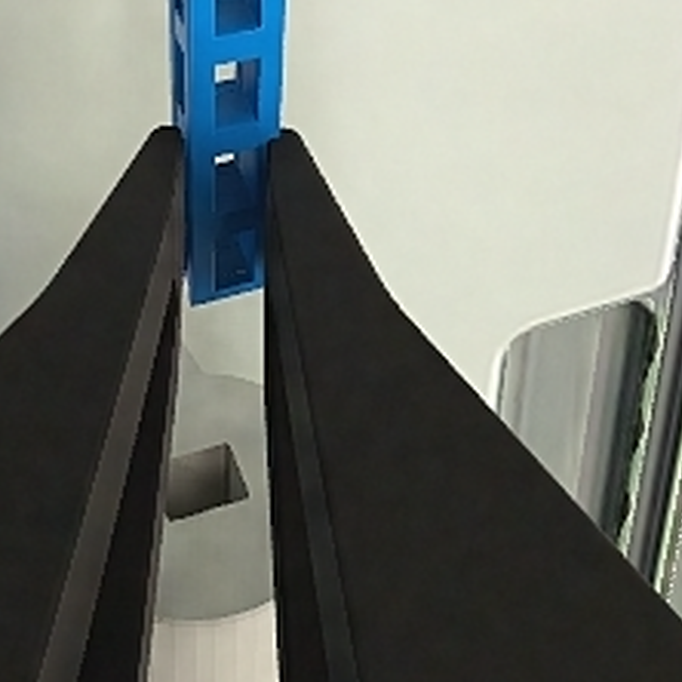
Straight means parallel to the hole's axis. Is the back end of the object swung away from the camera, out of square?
No
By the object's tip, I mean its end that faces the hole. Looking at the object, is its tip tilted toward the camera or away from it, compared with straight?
away
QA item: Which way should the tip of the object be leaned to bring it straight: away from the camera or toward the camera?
The tip should be leaned 10° toward the camera.
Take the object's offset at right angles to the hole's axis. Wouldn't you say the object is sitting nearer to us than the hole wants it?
Yes
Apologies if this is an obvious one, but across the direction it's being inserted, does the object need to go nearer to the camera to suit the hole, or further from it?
further
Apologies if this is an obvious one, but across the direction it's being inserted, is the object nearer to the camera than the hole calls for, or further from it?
nearer
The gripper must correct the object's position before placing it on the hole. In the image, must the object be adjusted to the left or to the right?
To the left
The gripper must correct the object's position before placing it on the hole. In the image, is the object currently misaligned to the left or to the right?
To the right
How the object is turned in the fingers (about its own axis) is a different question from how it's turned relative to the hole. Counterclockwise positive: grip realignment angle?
-19°
